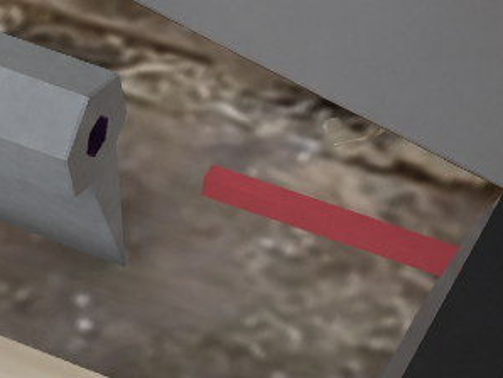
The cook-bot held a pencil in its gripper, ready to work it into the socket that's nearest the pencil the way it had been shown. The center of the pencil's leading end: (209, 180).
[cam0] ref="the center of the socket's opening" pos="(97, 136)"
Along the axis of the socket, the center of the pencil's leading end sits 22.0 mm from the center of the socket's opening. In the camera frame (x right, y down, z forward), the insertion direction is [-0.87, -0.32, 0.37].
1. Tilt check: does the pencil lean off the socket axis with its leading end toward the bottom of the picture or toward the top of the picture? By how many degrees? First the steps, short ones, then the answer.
Leading end at (209, 180)
30 mm back along its center line: (382, 239)
If it were straight, that would be at (381, 242)
The difference has a component of 3.1 px toward the top of the picture
At about 6.44 px/mm, that's 3.1 / 6.44 = 0.5 mm
Its tail end leans asin(0.5 / 30) = 1° that way, so its leading end points toward the bottom of the picture
Answer: Down, 1°

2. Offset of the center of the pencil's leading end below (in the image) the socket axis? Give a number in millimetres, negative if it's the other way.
0.7

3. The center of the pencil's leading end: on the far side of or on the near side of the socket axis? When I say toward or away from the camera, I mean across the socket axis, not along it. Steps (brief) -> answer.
Leading end at (209, 180), socket at (97, 136)
Gap along the axis ≈ 22.0 mm
Pushed straight in, it lands at (87, 137)
Its miss has a component of 8.9 px to the near side
Scale that way ≈ 2.23 px/mm
Offset = 8.9 / 2.23 = 4.0 mm
Answer: Near side

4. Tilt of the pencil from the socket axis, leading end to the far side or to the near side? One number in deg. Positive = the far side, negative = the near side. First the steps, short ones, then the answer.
Leading end at (209, 180)
30 mm back along its center line: (382, 239)
If it were straight, that would be at (381, 242)
The difference has a component of 0.1 px to the near side
At about 1.76 px/mm, that's 0.1 / 1.76 = 0.1 mm
Its tail end leans asin(0.1 / 30) = 0° that way
Answer: 0

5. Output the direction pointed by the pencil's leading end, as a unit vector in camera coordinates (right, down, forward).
[-0.88, -0.31, 0.37]

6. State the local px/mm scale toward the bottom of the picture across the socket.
6.2

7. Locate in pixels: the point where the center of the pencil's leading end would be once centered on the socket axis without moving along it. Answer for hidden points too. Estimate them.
(218, 179)
